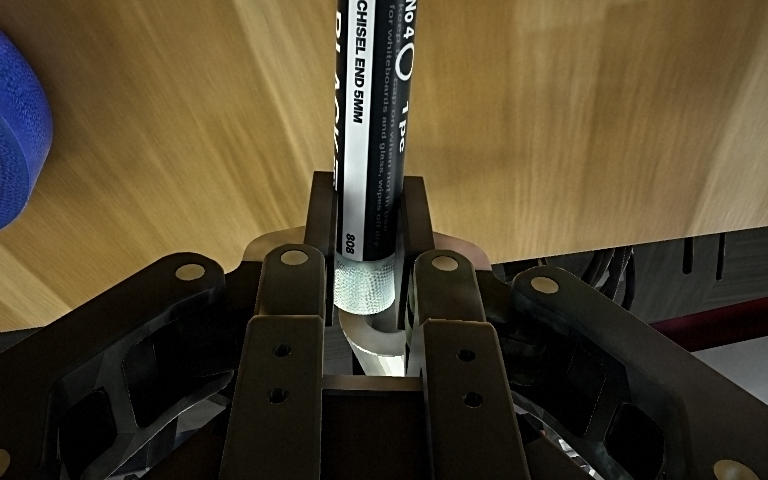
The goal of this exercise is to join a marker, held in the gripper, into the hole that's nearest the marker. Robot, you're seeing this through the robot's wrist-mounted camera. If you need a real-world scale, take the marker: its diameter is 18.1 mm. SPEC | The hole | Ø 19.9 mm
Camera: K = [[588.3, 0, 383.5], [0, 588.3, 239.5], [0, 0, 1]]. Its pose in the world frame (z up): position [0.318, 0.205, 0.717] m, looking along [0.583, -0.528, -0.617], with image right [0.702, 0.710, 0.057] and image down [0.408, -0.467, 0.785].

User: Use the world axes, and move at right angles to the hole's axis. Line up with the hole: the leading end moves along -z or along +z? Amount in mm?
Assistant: 2.9 mm -z
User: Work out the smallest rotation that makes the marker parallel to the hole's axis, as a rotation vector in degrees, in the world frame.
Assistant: [11, 17, 16]
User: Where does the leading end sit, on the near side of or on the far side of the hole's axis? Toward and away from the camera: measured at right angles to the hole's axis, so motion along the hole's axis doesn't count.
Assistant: Near side
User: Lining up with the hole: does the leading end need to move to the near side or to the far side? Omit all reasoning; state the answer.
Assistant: Far side
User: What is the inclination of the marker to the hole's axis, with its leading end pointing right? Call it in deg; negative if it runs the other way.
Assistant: -20
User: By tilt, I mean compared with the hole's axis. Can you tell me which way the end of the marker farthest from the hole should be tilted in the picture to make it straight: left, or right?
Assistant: Left
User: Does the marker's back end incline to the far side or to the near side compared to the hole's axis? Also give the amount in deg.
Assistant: 16° to the far side
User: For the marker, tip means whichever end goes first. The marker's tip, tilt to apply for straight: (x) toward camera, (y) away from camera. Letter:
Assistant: y
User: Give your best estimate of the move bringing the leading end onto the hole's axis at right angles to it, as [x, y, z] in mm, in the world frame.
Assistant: [3.8, 5.7, -2.9]
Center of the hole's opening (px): x=393, y=303
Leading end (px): x=362, y=294
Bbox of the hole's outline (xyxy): [360, 275, 427, 333]
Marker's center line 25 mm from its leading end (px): x=366, y=216
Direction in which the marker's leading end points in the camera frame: [-0.06, 0.85, 0.53]
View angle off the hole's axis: 33°
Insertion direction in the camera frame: [0.20, 0.60, 0.78]
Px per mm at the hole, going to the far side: 2.8
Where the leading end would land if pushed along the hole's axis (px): x=371, y=315
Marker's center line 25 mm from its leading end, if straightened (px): x=339, y=241
